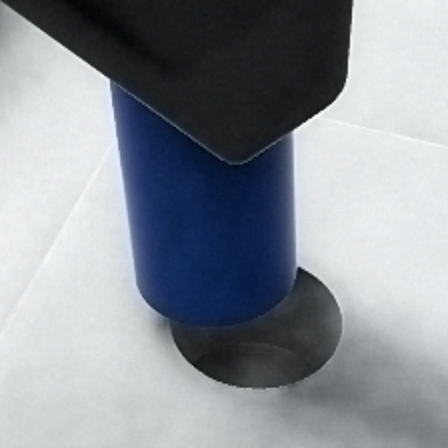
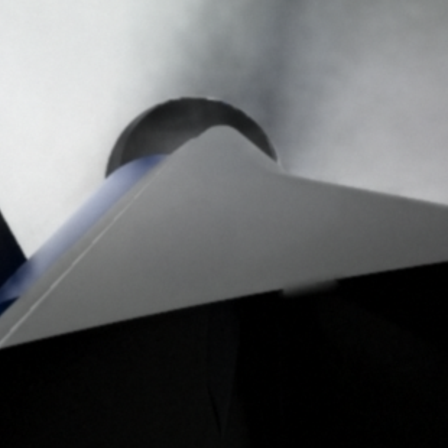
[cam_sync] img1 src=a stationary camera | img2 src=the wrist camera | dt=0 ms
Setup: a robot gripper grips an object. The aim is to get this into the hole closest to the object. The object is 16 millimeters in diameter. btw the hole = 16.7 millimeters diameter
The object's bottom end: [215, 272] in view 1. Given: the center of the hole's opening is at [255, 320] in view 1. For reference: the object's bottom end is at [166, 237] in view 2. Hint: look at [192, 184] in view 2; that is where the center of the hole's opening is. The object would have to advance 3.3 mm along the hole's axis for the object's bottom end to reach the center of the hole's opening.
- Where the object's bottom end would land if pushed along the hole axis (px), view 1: [215, 294]
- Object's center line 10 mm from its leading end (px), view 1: [209, 195]
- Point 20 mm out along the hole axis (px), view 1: [262, 173]
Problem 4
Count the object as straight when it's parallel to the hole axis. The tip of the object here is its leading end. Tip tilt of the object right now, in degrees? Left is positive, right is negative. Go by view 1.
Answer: -4°
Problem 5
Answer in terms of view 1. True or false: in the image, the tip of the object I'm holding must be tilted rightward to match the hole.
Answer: False
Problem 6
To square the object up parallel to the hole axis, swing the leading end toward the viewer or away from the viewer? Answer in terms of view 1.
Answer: Away
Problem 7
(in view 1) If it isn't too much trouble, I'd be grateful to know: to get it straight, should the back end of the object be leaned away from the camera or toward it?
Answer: Toward
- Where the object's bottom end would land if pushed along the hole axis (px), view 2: [168, 232]
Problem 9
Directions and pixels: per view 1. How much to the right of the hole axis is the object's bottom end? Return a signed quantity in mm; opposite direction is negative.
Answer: -4.1
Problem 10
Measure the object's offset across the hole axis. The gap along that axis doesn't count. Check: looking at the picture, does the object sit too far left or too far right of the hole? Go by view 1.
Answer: Too far left
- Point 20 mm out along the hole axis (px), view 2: [184, 208]
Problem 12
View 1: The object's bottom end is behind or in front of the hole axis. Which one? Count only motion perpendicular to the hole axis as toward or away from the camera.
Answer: Behind
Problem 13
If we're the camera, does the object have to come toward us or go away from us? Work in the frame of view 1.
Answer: toward us
